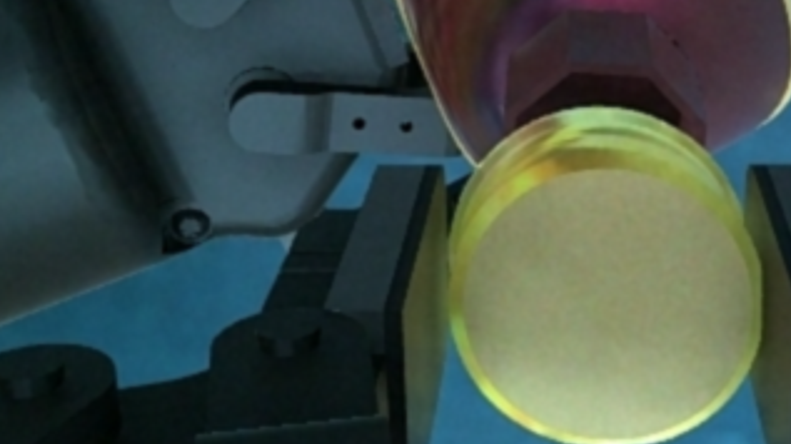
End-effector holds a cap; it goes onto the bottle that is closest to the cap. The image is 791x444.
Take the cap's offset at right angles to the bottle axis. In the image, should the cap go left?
No
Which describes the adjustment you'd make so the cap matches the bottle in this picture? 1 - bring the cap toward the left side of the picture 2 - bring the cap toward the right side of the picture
2
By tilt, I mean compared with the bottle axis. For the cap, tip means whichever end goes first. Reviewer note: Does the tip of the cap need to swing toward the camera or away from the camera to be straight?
The tip needs to swing 15° toward the camera.
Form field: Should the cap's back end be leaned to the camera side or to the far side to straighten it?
The back end should be leaned 15° to the far side.
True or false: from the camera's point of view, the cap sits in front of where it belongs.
True
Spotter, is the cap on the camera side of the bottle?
Yes
